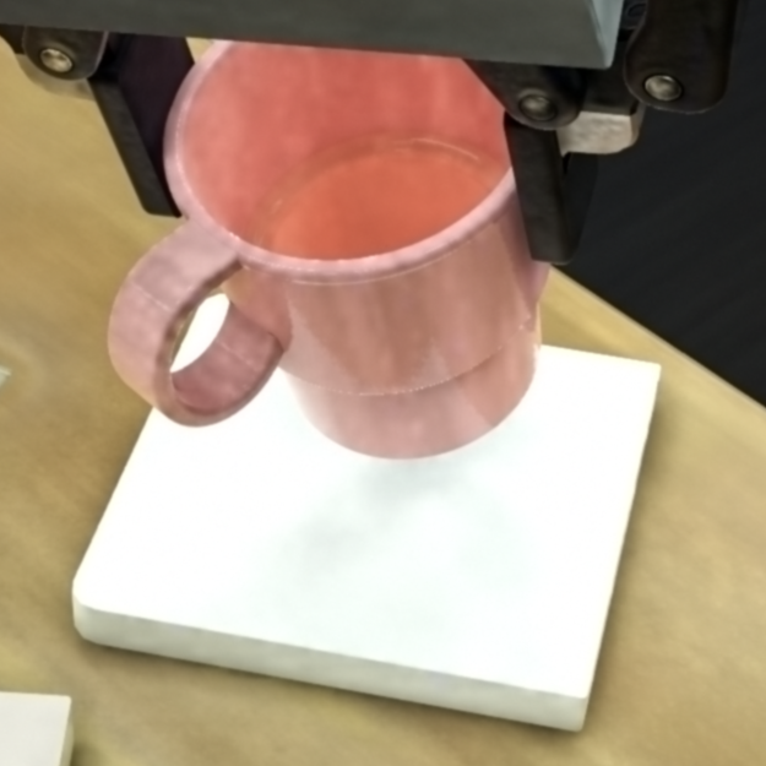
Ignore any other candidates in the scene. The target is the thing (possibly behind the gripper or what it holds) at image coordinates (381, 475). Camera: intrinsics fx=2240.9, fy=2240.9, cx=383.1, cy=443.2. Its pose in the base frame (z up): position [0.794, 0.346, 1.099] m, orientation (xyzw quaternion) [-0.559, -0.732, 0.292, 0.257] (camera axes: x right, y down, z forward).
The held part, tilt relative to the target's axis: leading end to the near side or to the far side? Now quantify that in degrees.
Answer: 13° to the far side
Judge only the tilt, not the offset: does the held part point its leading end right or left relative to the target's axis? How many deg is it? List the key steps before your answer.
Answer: Leading end at (414, 354)
50 mm back along its center line: (368, 180)
If it were straight, that would be at (431, 132)
The difference has a component of 59.0 px left
At about 6.02 px/mm, that's 59.0 / 6.02 = 9.8 mm
Its top leans asin(9.8 / 50) = 11° that way, so its leading end points right
So: 11° right
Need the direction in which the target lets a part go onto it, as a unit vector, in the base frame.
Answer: [0.00, 0.00, -1.00]
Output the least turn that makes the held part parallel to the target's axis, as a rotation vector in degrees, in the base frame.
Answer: [-9, -15, 0]
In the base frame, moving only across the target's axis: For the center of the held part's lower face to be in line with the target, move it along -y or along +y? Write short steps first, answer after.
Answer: Move right ≈ -4.4 mm, along [-0.19, 0.98, 0.00]
Move to the far side ≈ -0.3 mm, along [-0.98, -0.19, 0.00]
y: -4.4 × 0.98 + -0.3 × -0.19 = -4.3 mm
So: -y
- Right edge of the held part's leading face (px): (542, 349)
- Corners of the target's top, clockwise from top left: (201, 281), (661, 364), (596, 707), (62, 601)
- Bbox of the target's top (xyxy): [62, 281, 661, 707]
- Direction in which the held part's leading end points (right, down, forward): [0.16, 0.54, 0.83]
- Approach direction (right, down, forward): [-0.05, 0.71, 0.70]
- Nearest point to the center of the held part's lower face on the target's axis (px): (389, 353)
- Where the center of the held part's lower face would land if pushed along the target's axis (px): (404, 476)
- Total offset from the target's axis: 4.4 mm
